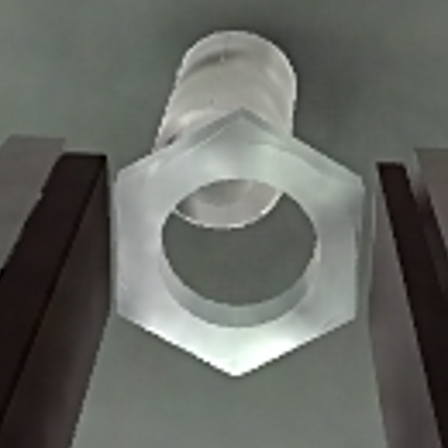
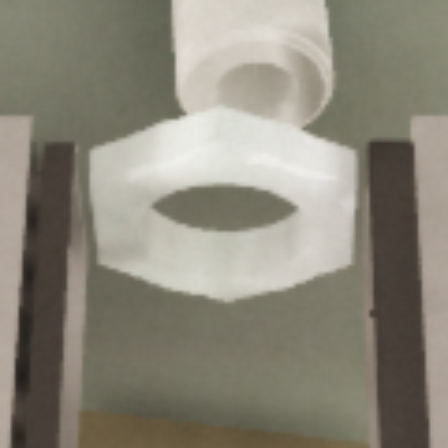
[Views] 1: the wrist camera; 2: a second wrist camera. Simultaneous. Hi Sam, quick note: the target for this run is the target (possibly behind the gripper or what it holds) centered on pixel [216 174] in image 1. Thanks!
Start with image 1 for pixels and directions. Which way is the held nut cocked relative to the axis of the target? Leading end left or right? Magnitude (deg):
Left, 2 degrees

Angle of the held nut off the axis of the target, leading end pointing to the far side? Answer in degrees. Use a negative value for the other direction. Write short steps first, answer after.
If it were straight, the held nut would be seen about 32° from end-on
It's seen about 22° from end-on
Its tail end leans 32 - 22 = 10° to the near side, so its leading end points to the far side
So: +10

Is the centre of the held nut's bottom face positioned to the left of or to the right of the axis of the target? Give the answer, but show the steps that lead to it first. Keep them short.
Leading end at (239, 235), target at (216, 174)
Gap along the axis ≈ 8.9 mm
Pushed straight on, it lands at (249, 177)
Its miss has a component of 32.6 px right
Scale that way ≈ 12.52 px/mm
Offset = 32.6 / 12.52 = 2.6 mm
So: Right
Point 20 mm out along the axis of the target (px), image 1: (183, 321)
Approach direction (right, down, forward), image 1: [0.03, -0.48, 0.88]
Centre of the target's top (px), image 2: (256, 92)
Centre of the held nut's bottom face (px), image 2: (225, 186)
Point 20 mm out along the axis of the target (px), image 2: (274, 313)
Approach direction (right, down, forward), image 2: [-0.08, -0.74, 0.67]
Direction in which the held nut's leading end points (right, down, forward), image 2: [-0.01, -0.84, 0.54]
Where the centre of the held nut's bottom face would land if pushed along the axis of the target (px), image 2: (218, 92)
